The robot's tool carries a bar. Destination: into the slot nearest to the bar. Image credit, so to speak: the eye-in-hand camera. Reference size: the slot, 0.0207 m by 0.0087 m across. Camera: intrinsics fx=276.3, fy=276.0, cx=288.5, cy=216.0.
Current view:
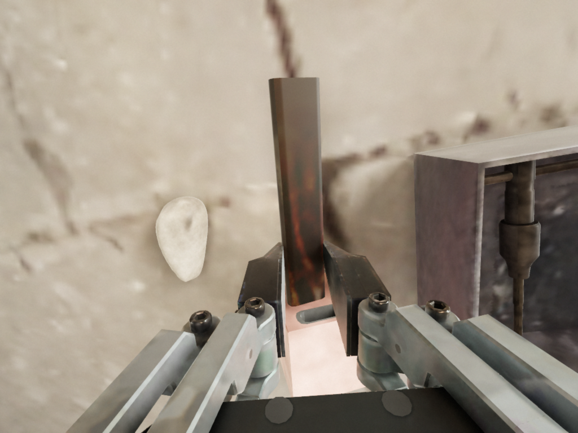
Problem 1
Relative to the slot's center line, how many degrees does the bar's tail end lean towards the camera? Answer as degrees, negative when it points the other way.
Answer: 3

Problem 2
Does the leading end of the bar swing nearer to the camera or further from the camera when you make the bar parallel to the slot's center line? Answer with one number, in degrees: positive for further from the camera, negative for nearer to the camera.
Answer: -3

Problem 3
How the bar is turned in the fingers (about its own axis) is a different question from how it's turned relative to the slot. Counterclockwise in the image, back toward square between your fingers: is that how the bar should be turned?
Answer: No

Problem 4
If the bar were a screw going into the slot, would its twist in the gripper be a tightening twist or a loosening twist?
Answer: It would be a loosening twist of 19 degrees.

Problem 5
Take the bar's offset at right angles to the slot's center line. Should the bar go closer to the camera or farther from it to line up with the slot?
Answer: Closer

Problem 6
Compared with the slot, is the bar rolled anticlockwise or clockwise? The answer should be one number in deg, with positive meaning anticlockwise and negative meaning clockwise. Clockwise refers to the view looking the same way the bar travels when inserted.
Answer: 5

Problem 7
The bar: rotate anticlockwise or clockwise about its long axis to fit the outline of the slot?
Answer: clockwise
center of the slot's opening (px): (321, 313)
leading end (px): (305, 298)
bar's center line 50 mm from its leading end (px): (301, 204)
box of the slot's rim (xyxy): [300, 305, 342, 322]
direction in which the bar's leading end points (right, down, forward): [0.06, 0.94, 0.34]
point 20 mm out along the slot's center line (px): (320, 276)
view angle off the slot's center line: 54°

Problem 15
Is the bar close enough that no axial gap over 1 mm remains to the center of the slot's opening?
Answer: no
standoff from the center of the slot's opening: 4.5 mm
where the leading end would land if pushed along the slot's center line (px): (306, 305)
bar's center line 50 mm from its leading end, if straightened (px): (300, 202)
